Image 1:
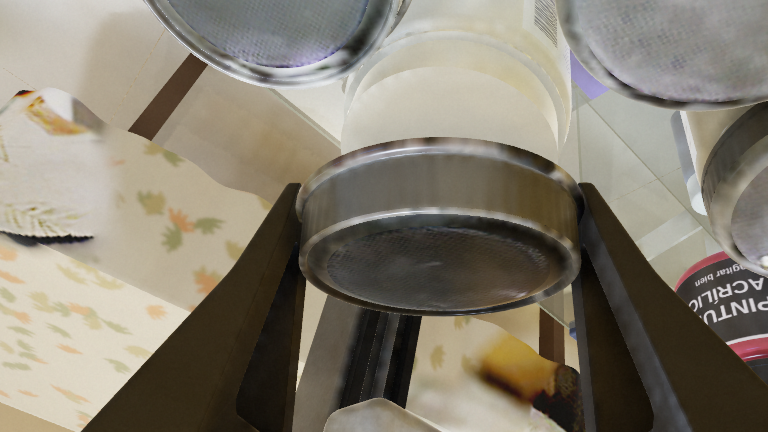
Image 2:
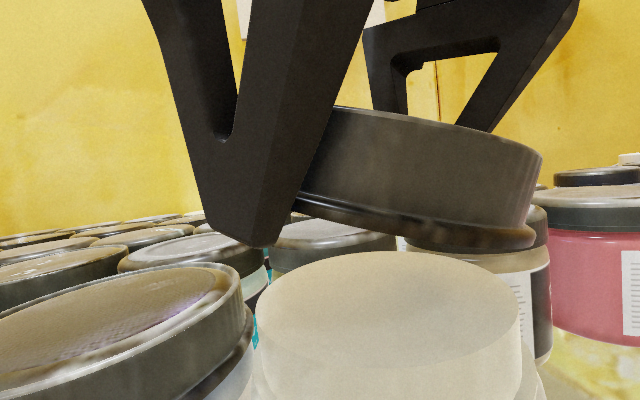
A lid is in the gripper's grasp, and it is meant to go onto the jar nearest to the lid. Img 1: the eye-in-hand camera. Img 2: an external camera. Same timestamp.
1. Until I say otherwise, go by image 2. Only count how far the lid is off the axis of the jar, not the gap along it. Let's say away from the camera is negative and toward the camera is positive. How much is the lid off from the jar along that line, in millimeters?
-1.0 mm
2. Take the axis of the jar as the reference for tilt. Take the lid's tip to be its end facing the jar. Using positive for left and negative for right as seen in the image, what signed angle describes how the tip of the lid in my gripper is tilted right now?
17.6°
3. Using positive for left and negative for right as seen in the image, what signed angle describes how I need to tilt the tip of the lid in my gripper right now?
-17.6°
